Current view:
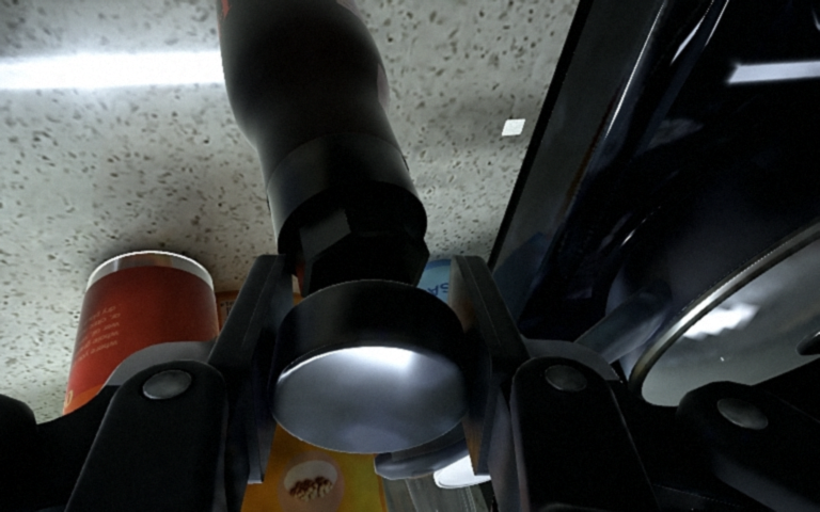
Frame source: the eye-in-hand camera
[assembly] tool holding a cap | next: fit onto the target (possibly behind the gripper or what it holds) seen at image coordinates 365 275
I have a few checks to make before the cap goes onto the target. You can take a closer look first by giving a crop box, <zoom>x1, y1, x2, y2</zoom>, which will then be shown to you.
<zoom>190, 80, 550, 440</zoom>
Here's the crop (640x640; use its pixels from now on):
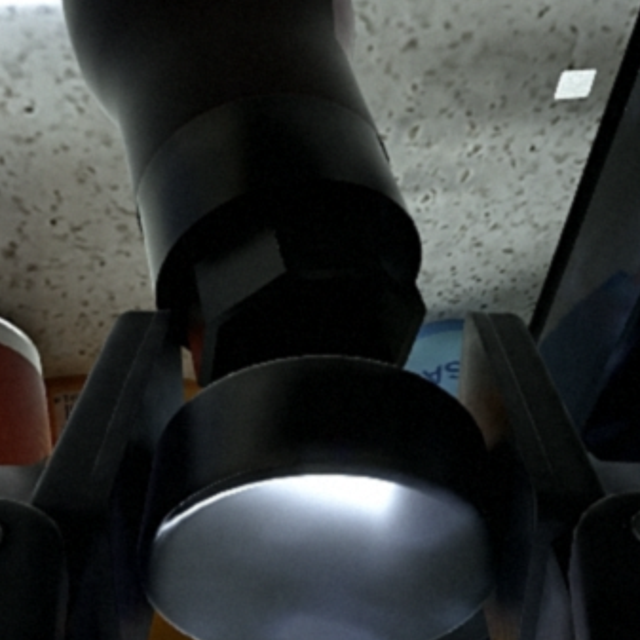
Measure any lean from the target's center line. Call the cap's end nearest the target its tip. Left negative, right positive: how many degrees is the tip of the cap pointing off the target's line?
12°
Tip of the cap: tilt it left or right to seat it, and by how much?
Left by 12°
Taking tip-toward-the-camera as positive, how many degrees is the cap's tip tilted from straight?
-11 degrees
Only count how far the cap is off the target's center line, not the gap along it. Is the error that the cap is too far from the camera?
No
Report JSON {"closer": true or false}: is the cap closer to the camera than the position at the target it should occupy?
{"closer": true}
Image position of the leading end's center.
[323, 468]
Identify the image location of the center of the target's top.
[312, 347]
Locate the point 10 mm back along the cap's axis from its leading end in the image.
[323, 556]
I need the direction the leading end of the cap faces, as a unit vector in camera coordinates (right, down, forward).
[-0.06, -0.66, 0.75]
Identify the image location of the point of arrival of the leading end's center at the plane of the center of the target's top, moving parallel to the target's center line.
[286, 337]
